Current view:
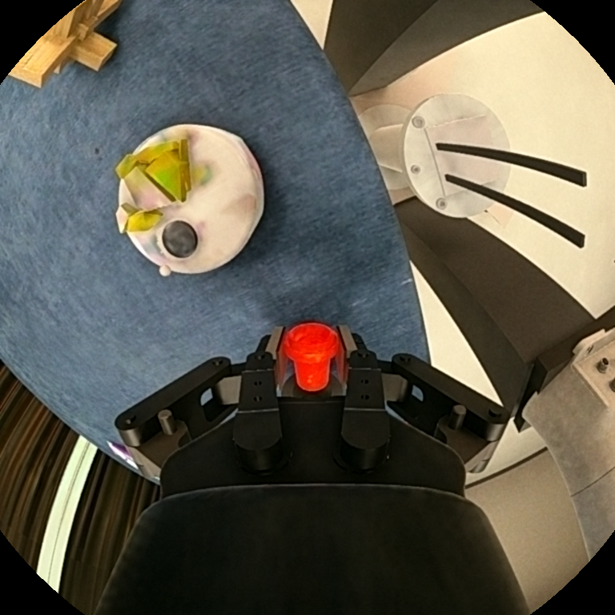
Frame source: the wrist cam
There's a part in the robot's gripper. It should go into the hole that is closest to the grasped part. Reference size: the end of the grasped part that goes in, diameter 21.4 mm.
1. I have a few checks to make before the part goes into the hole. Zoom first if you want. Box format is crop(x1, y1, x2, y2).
crop(260, 310, 370, 420)
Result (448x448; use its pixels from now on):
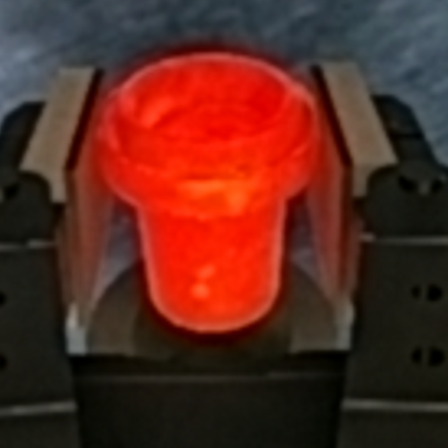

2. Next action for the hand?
Tilt the part's tail end 11° to the near side, pivoting on its leading end. Then guide it straight in.
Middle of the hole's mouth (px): x=212, y=333
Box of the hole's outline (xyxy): [131, 271, 293, 399]
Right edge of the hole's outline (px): x=292, y=329
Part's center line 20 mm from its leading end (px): x=210, y=189
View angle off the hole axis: 36°

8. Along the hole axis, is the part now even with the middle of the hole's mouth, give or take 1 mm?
No
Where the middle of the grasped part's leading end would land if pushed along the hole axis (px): x=215, y=330
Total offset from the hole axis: 0.001 m
